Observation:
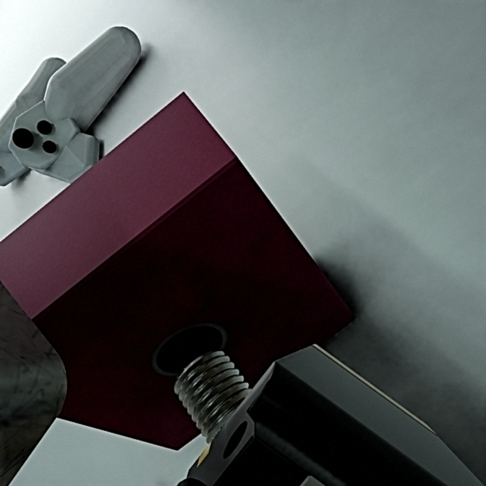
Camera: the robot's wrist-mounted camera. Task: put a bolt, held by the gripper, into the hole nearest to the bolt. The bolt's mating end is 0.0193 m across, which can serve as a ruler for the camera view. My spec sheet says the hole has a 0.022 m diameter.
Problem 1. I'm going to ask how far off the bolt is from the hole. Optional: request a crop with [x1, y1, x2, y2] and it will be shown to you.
[110, 300, 250, 440]
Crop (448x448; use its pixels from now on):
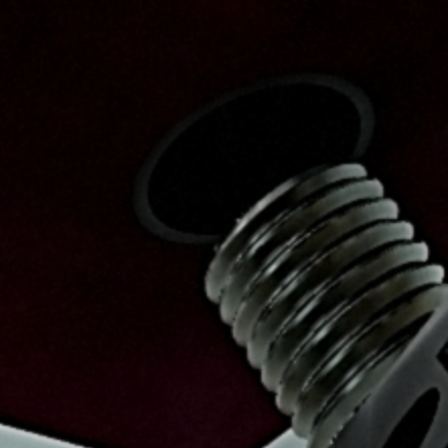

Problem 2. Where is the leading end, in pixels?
[280, 220]

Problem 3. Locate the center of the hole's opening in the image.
[257, 161]

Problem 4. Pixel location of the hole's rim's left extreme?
[151, 211]

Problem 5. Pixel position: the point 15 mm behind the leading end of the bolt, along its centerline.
[368, 348]

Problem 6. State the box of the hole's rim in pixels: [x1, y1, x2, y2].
[147, 83, 360, 234]

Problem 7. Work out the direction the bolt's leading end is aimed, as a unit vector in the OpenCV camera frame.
[-0.59, -0.65, 0.48]

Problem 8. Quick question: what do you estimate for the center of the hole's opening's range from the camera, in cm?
14.8 cm

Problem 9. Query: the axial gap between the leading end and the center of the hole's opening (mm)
5.5 mm

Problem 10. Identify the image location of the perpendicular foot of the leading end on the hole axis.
[276, 206]

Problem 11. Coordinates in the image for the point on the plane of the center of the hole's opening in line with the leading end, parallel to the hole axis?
[261, 175]

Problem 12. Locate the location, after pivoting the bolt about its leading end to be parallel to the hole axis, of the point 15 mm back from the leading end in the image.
[338, 354]

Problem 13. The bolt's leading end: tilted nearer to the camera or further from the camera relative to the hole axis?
nearer

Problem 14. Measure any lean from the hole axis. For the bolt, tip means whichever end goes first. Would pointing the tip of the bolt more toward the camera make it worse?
Yes

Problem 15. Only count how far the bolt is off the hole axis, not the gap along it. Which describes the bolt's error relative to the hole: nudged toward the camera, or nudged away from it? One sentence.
It's nudged away from the camera.

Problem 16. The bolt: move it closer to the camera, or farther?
Closer

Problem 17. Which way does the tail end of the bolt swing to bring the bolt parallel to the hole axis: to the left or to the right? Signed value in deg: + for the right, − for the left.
-10

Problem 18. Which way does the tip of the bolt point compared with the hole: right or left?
Left

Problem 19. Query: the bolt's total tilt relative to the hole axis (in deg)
15°
